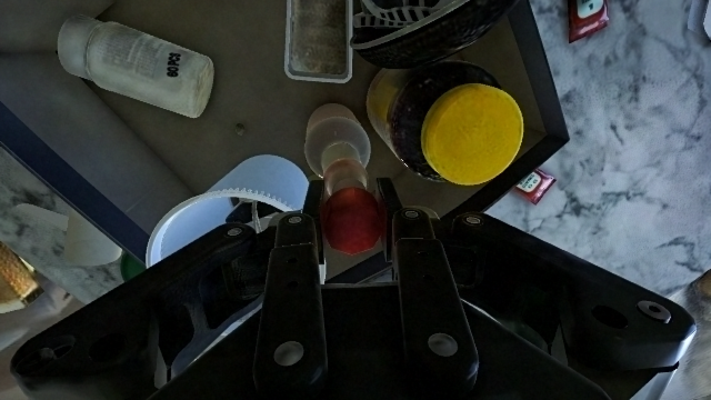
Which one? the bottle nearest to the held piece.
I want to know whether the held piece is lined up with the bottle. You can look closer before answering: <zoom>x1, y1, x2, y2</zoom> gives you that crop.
<zoom>300, 140, 420, 260</zoom>
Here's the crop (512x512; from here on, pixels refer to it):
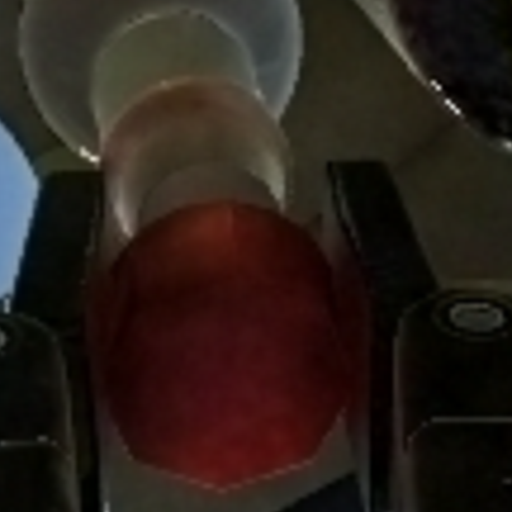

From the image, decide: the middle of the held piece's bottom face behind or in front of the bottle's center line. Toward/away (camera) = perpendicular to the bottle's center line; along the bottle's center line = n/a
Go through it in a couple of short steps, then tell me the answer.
Leading end at (220, 305), bottle at (210, 232)
Gap along the axis ≈ 25.6 mm
Pushed straight on, it lands at (199, 215)
Its miss has a component of 19.4 px toward the viewer
Scale that way ≈ 7.72 px/mm
Offset = 19.4 / 7.72 = 2.5 mm
Final answer: In front

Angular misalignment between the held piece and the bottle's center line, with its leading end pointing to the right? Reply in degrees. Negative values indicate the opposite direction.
5

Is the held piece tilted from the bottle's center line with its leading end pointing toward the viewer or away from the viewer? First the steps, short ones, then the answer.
If it were straight, the held piece would be seen about 26° from end-on
It's seen about 32° from end-on
Its back end leans 32 - 26 = 6° away from the viewer, so its leading end points toward the viewer
Final answer: Toward

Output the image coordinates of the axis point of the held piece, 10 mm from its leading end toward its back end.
(224, 360)

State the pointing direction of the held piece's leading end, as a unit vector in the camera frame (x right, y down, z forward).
[-0.05, -0.51, 0.86]

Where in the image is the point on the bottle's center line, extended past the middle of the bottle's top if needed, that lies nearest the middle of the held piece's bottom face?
(232, 325)

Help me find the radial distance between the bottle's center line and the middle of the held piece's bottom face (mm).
2.6 mm
